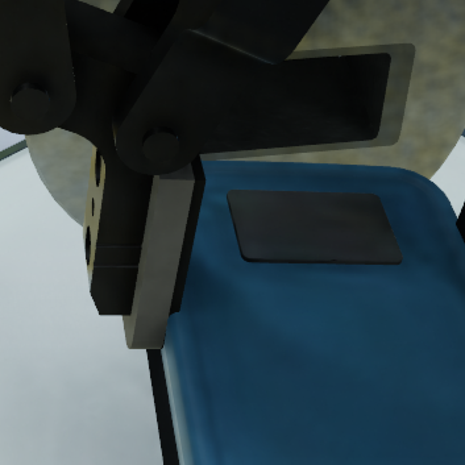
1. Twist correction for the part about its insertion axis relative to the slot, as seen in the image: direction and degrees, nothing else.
counterclockwise 8.4°
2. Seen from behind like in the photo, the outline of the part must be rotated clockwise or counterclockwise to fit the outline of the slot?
counterclockwise
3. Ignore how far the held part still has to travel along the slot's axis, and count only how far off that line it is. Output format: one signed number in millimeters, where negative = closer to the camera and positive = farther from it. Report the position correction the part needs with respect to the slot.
3.5
